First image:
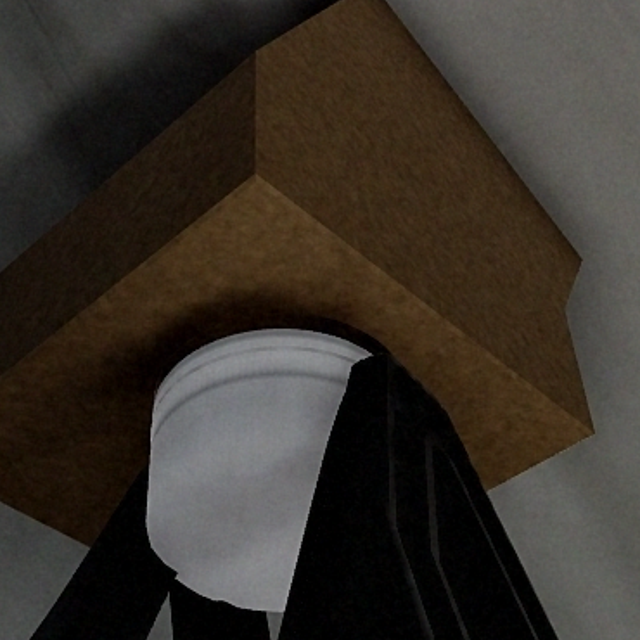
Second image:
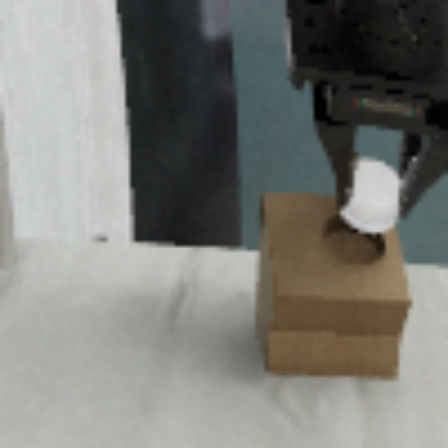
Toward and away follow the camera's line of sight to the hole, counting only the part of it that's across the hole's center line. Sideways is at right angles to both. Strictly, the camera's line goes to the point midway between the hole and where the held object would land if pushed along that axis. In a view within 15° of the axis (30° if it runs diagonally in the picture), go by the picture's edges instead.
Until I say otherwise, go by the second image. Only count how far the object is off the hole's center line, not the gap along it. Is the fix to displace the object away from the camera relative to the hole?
No
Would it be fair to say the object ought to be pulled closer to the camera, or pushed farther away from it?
pulled
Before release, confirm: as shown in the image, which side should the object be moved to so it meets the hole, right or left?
Left
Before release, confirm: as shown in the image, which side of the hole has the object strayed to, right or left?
Right
